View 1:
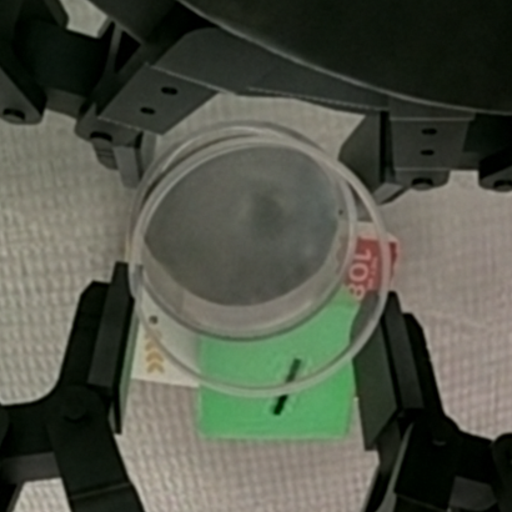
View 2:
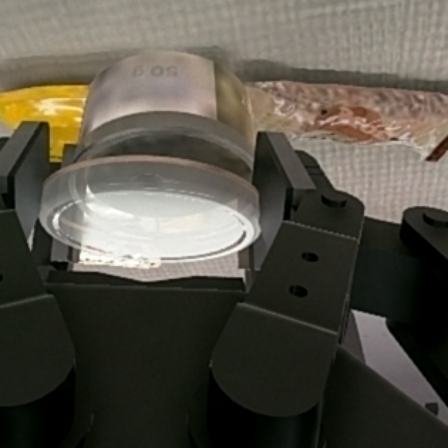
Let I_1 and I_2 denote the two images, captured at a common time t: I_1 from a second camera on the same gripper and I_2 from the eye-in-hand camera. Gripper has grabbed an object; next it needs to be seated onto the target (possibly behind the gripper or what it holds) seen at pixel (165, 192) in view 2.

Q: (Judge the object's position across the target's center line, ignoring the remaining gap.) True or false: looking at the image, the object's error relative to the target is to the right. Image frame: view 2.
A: False
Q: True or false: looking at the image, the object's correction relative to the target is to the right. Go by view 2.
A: True
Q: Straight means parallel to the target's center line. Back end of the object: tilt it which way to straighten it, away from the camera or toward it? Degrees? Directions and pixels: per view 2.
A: Toward the camera, 10°
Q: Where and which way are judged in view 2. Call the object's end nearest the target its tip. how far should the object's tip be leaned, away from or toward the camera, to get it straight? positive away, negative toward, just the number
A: +10°
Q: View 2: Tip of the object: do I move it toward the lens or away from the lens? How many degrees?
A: Away from the lens, 10°
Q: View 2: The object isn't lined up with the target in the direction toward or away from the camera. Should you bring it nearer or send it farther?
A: Farther
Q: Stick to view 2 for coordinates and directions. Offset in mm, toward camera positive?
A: 5.5 mm
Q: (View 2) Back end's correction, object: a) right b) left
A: a
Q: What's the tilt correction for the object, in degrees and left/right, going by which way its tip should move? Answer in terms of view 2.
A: 2° left
